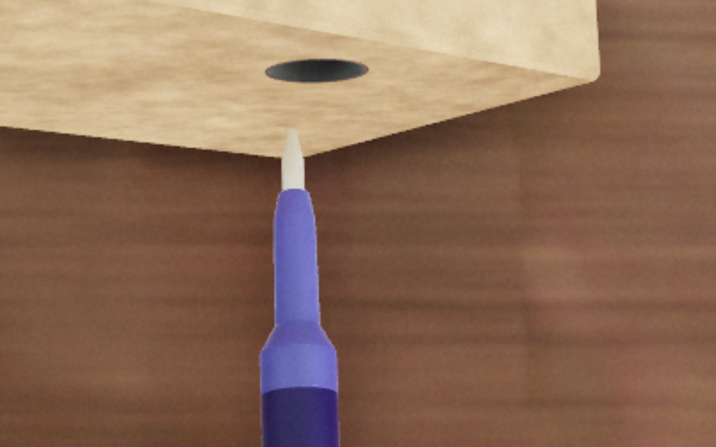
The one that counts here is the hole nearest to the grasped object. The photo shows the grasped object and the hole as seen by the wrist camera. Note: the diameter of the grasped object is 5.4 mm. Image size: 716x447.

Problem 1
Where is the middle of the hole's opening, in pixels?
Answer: [316, 71]
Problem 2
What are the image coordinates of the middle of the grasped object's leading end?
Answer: [291, 129]
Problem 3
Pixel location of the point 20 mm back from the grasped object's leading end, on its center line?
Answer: [299, 395]
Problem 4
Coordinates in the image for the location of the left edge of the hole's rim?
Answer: [269, 72]
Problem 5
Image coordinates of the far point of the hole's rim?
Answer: [316, 82]
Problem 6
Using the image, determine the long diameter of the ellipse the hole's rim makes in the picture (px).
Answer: 94 px
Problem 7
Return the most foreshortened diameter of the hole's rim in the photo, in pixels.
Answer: 22 px
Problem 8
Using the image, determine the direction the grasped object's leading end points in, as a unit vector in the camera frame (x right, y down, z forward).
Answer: [-0.05, -0.93, 0.38]
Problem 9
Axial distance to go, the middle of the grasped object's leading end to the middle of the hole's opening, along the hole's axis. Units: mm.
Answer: 5.0 mm
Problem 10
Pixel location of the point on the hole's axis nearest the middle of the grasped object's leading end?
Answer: [318, 136]
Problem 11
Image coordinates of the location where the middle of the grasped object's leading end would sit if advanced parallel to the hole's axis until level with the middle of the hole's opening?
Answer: [290, 63]
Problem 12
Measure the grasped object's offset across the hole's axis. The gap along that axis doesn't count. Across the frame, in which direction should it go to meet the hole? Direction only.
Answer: right
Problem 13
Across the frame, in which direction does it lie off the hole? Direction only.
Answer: left
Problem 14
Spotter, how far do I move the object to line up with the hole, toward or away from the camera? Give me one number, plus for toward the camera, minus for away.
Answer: -2.7 mm
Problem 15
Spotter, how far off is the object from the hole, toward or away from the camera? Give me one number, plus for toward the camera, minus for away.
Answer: +2.7 mm
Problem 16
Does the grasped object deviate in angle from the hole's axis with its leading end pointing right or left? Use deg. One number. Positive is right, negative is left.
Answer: -0.1
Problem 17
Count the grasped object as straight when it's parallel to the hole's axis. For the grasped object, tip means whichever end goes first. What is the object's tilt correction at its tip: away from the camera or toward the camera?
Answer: The tip needs 10.9° toward the camera.
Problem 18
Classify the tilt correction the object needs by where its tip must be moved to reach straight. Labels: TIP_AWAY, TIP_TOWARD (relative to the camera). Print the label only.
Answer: TIP_TOWARD
